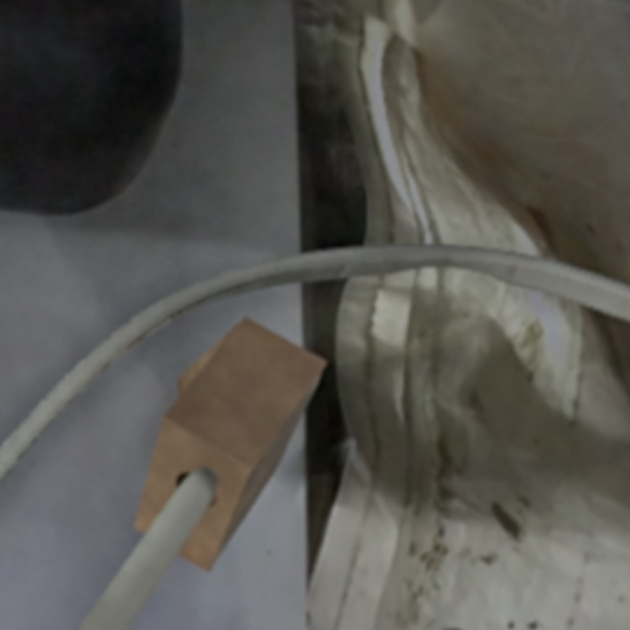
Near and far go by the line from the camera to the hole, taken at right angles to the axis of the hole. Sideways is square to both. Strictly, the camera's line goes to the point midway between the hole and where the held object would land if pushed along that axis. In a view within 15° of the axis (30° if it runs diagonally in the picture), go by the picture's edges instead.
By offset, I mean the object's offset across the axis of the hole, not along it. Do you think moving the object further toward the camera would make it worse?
Yes
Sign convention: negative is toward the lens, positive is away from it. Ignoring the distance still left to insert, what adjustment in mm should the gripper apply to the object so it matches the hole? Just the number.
8.8
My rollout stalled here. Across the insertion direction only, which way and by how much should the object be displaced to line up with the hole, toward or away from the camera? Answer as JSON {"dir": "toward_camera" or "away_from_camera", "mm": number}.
{"dir": "away_from_camera", "mm": 8.8}
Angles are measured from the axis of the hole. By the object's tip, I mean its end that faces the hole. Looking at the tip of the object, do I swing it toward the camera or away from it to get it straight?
Toward
